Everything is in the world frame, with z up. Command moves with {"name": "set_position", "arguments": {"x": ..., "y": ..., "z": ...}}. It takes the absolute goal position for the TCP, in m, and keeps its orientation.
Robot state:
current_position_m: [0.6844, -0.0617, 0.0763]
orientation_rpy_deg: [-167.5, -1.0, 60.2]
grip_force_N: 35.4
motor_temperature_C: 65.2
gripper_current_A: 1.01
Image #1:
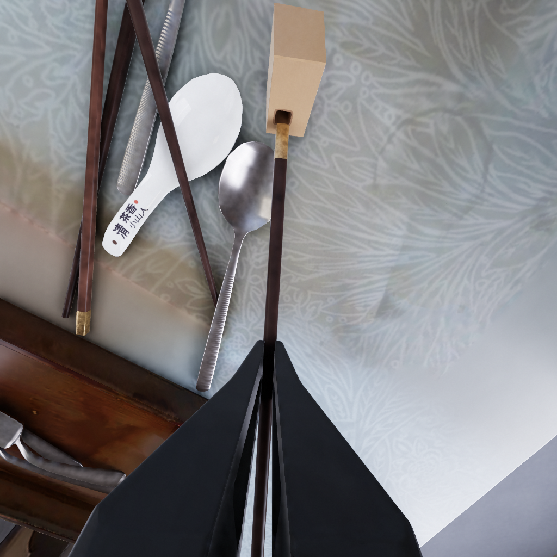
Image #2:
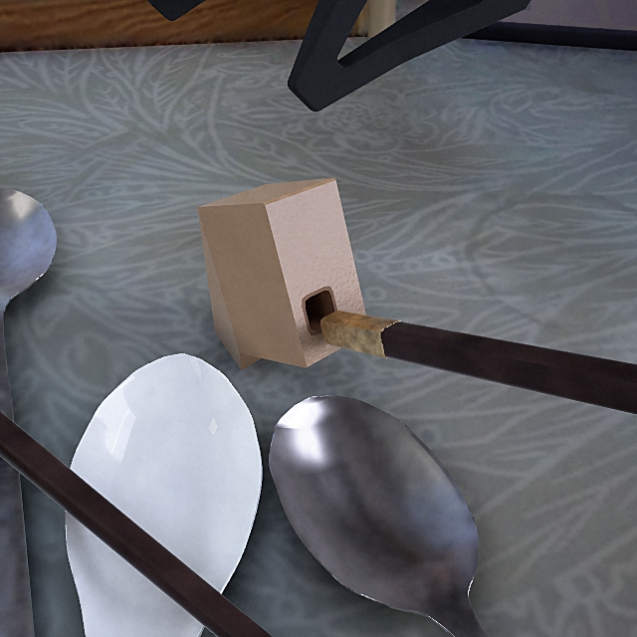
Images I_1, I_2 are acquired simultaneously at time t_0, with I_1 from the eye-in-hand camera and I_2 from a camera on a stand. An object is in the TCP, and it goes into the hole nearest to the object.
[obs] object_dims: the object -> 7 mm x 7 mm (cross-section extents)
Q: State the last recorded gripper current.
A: 1.01 A
